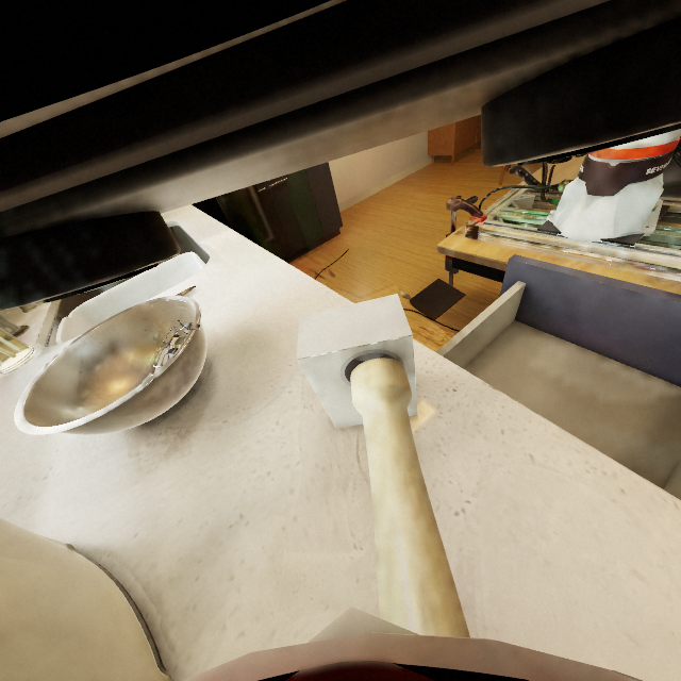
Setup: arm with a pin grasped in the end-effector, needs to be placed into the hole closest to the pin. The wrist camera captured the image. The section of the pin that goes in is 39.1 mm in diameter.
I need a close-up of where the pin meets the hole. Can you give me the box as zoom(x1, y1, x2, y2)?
zoom(230, 280, 580, 630)
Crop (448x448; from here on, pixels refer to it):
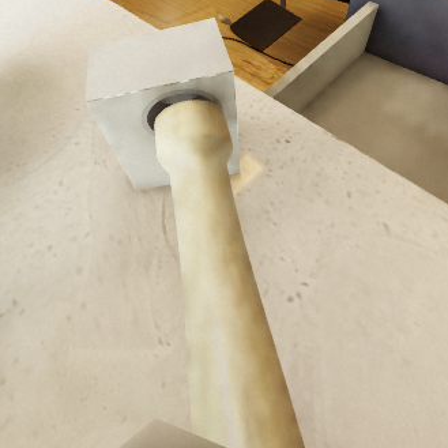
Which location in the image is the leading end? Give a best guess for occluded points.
[189, 118]
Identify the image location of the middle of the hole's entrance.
[181, 117]
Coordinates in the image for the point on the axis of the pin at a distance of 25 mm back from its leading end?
[196, 160]
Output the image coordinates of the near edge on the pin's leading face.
[185, 98]
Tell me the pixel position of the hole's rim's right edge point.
[217, 110]
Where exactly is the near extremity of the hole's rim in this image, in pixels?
[177, 94]
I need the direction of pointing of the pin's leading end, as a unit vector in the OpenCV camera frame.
[-0.06, -0.76, 0.65]
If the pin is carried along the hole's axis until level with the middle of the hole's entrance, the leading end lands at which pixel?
[188, 113]
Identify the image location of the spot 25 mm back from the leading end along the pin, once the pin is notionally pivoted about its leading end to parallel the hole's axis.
[197, 158]
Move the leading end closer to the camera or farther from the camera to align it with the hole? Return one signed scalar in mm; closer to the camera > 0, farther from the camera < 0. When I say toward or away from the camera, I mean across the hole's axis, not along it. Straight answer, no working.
-2.1
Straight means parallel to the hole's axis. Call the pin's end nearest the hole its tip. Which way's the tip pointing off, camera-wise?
Toward the camera.
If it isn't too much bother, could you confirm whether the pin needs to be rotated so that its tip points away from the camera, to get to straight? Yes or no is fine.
Yes
